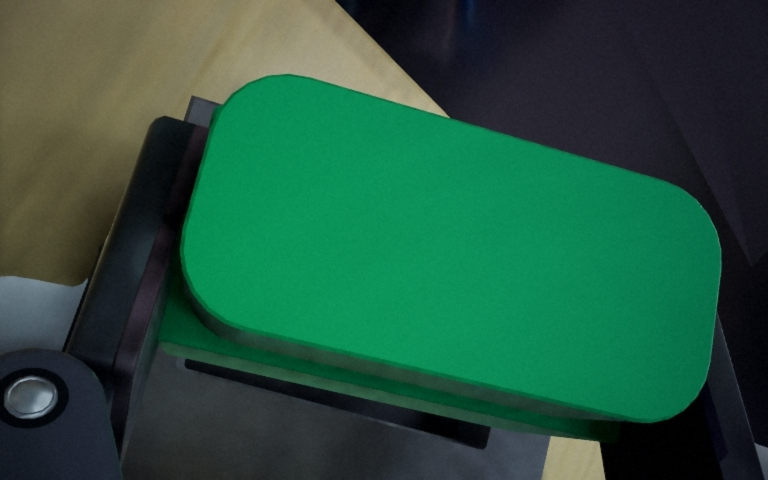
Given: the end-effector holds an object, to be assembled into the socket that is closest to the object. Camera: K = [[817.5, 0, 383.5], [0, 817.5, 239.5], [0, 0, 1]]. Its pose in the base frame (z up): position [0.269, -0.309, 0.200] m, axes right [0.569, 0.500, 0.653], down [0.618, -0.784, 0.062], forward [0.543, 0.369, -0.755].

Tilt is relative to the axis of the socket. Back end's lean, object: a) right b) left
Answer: a
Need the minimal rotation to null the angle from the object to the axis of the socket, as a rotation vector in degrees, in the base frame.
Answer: [3, -1, 2]
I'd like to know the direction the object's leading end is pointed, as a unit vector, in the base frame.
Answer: [0.51, 0.10, -0.86]
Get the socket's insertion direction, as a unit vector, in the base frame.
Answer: [0.52, 0.16, -0.84]
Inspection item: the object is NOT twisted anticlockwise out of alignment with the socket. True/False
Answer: False
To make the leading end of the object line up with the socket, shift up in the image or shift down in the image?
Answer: down
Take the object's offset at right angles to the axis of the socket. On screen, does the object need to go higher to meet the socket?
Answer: No
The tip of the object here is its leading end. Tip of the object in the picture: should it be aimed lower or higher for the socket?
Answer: higher
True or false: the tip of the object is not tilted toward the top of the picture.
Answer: True
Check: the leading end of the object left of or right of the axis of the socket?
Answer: left
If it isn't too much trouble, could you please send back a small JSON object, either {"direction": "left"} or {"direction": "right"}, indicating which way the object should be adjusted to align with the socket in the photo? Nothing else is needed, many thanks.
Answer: {"direction": "right"}
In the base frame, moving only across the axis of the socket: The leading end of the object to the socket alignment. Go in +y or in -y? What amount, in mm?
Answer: -y, 1.8 mm
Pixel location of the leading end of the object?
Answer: [364, 306]
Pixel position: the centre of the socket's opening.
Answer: [355, 330]
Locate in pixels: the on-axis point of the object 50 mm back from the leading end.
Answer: [449, 261]
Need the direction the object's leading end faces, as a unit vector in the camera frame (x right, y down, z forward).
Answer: [-0.22, 0.18, 0.96]
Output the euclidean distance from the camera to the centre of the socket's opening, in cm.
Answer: 16.8 cm
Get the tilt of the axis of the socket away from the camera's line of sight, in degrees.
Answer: 8 deg
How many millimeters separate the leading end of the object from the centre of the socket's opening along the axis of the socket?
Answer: Can't tell exactly from nearly end-on: probably 10 to 28 mm. A look from the side would settle it.
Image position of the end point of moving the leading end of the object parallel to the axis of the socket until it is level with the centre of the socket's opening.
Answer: [347, 313]
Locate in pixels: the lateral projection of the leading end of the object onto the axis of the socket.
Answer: [374, 325]
